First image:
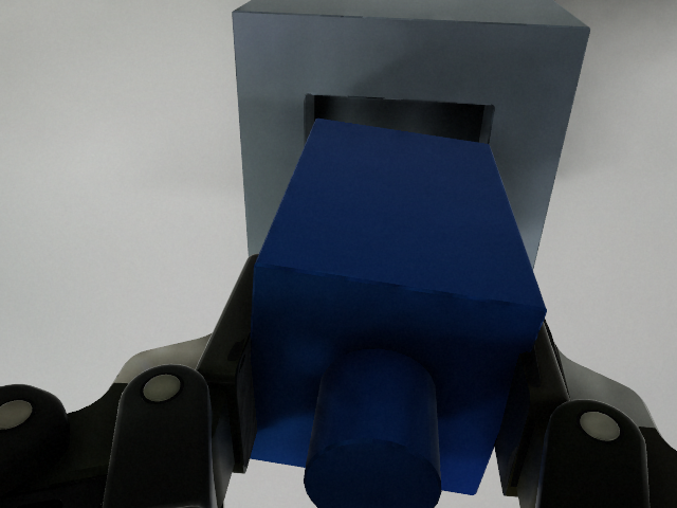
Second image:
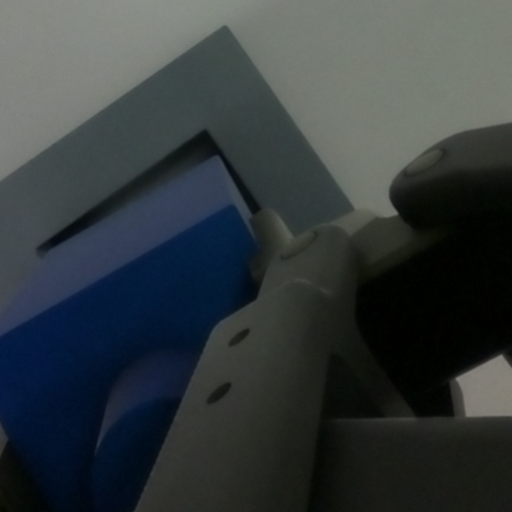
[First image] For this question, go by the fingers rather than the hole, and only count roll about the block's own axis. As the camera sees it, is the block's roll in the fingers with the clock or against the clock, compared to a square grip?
with the clock
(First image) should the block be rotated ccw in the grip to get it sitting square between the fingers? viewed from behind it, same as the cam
yes
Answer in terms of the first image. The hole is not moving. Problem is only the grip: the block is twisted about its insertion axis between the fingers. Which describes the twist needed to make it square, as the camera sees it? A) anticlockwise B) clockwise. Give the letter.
A
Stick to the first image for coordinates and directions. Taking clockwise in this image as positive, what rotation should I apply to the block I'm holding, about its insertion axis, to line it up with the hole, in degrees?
-5.6°
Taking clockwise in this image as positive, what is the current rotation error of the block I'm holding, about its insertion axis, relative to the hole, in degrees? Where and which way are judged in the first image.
+5.6°
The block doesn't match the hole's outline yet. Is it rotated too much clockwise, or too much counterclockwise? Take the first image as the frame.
It's rotated too much clockwise.
